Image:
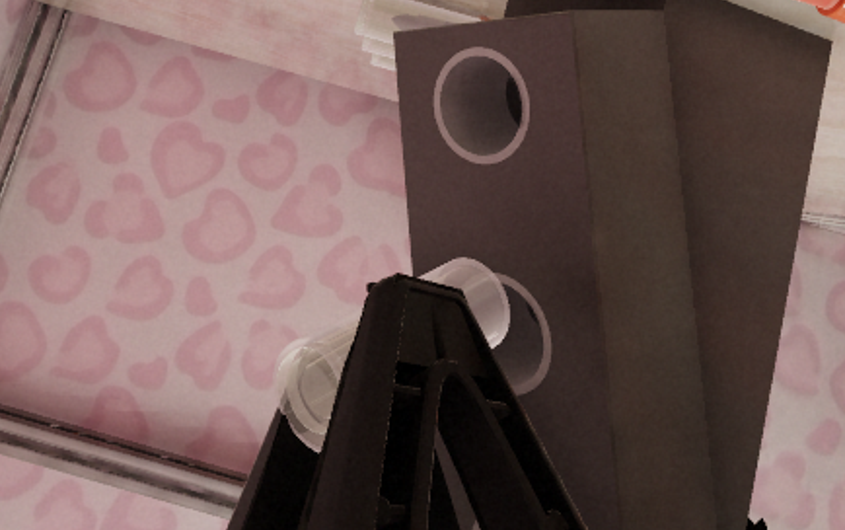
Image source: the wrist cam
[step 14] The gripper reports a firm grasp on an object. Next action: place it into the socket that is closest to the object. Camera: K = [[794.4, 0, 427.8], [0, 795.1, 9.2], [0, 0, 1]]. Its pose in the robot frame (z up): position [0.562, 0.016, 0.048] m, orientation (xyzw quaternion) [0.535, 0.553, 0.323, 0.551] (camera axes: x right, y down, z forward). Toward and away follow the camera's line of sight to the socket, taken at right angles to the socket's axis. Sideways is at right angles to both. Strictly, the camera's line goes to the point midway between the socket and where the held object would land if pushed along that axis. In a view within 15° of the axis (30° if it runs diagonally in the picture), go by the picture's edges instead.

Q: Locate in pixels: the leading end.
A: (471, 303)
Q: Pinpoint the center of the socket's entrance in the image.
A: (499, 333)
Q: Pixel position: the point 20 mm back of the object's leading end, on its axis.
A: (393, 348)
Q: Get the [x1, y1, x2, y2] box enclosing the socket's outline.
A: [458, 281, 543, 386]
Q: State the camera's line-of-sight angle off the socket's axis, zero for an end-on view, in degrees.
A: 39°
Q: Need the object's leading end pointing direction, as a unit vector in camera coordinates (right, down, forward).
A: [0.62, -0.04, 0.78]
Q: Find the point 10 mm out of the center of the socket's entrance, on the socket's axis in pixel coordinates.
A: (465, 352)
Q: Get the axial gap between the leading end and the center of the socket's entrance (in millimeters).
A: 6.0 mm
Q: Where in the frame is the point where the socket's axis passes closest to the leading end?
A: (479, 344)
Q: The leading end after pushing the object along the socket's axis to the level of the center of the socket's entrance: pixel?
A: (492, 293)
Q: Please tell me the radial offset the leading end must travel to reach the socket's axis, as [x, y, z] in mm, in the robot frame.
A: [0.8, 2.7, 6.0]
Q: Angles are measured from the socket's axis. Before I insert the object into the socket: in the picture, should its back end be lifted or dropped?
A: Lifted
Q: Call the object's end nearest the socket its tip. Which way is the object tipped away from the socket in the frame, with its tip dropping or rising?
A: rising
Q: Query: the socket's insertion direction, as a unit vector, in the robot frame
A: [0.86, 0.41, -0.31]
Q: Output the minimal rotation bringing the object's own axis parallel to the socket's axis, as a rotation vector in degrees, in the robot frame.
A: [1, -2, 0]
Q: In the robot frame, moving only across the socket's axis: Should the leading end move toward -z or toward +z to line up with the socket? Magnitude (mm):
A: +z, 6.0 mm
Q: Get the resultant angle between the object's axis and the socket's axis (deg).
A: 3°
